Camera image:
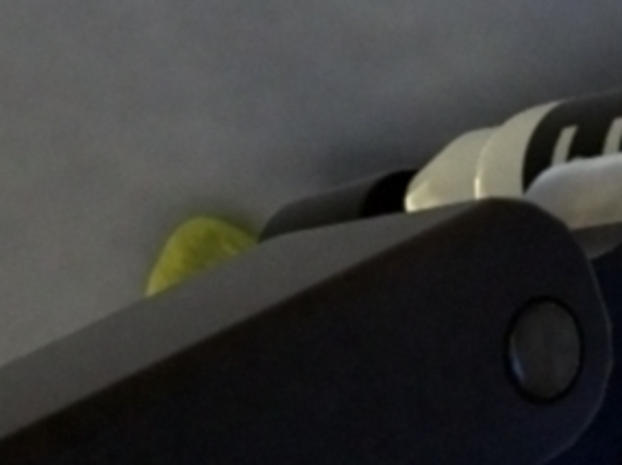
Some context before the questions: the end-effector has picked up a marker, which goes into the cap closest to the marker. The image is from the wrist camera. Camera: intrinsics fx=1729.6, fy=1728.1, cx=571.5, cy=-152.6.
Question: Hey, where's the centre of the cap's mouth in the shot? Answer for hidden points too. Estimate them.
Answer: x=415, y=234
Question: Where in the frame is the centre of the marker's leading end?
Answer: x=436, y=203
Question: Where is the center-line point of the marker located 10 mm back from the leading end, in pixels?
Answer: x=486, y=196
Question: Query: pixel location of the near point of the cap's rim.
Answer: x=362, y=255
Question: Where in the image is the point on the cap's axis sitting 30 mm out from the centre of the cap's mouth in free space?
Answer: x=569, y=176
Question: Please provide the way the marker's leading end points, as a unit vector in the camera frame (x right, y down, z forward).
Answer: [-0.61, 0.23, 0.76]
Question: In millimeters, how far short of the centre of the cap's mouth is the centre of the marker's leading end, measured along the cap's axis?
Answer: 2 mm
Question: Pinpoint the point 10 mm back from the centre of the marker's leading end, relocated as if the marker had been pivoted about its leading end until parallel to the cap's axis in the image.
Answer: x=484, y=184
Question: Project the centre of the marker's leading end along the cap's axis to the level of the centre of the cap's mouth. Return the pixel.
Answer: x=425, y=207
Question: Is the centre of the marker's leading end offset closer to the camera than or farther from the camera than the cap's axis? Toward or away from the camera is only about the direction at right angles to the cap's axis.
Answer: Farther
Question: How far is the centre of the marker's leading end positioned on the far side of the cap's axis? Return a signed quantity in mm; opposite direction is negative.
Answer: 2
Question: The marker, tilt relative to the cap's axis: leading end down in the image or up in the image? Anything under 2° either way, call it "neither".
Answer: Up
